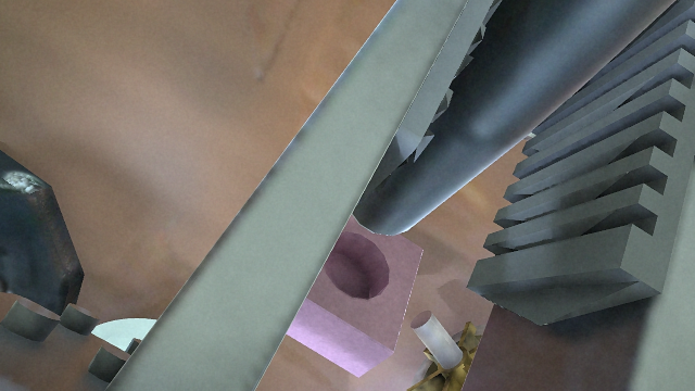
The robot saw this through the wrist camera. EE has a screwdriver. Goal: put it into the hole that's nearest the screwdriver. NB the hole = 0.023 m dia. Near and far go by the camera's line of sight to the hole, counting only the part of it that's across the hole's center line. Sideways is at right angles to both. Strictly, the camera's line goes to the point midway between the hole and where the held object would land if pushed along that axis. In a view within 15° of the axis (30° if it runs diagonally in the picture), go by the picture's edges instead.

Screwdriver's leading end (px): (377, 205)
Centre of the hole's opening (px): (356, 263)
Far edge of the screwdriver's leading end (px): (395, 186)
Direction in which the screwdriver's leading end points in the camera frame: [-0.34, 0.47, 0.81]
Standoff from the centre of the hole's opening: 33.2 mm
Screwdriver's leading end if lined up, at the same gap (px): (415, 199)
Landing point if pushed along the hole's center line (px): (321, 272)
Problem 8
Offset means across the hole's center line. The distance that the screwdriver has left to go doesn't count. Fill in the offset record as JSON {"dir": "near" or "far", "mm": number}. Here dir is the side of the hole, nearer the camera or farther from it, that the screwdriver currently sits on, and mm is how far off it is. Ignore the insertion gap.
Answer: {"dir": "near", "mm": 11.1}
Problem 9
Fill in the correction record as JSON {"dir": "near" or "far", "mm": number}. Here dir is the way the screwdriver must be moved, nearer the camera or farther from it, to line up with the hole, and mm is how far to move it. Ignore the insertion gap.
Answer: {"dir": "far", "mm": 11.1}
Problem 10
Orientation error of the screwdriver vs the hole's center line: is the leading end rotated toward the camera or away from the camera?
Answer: Away
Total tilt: 11 deg
